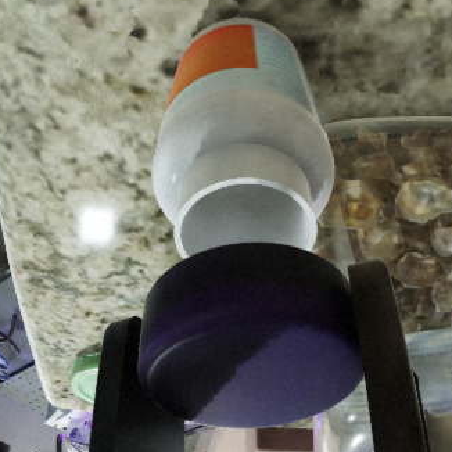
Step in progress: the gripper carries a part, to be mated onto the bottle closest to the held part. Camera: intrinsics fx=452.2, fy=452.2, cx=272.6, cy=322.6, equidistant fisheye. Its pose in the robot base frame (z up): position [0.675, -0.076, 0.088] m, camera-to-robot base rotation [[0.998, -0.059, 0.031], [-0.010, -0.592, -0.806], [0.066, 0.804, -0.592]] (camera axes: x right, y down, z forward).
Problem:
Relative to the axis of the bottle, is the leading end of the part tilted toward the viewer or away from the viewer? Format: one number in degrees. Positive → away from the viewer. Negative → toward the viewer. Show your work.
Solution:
Leading end at (249, 317)
10 mm back along its center line: (253, 362)
If it were straight, that would be at (251, 362)
The difference has a component of 0.2 px away from the viewer
At about 2.96 px/mm, that's 0.2 / 2.96 = 0.1 mm
Its rear end leans asin(0.1 / 10) = 1° that way, so its leading end points toward the viewer
Answer: -1

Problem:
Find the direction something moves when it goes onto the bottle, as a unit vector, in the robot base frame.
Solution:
[0.00, 0.00, -1.00]

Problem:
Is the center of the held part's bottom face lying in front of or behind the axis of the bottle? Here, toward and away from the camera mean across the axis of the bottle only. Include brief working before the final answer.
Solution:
Leading end at (249, 317), bottle at (245, 236)
Gap along the axis ≈ 27.8 mm
Pushed straight on, it lands at (245, 220)
Its miss has a component of 15.7 px toward the viewer
Scale that way ≈ 3.18 px/mm
Offset = 15.7 / 3.18 = 4.9 mm
Answer: In front

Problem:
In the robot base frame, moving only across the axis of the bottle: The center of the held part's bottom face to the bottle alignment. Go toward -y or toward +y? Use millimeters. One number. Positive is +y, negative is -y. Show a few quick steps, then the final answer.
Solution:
Move to the right ≈ -0.2 mm, along [1.00, -0.03, 0.00]
Move away from the viewer ≈ 4.9 mm, along [-0.03, -1.00, 0.00]
y: -0.2 × -0.03 + 4.9 × -1.0 = -4.9 mm
Answer: -4.9

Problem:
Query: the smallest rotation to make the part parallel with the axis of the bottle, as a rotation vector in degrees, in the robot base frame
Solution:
[0, -1, 0]

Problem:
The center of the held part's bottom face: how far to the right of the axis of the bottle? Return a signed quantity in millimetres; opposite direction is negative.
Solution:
0.2

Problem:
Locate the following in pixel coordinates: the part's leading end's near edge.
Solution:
(246, 240)

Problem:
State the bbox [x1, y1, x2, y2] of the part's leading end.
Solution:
[143, 240, 354, 370]

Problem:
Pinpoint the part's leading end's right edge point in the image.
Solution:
(353, 310)

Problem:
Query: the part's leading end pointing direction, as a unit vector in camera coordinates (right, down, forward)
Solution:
[-0.09, -0.81, 0.59]

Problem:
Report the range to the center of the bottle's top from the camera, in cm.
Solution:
10.8 cm

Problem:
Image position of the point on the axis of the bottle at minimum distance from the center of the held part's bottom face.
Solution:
(249, 332)
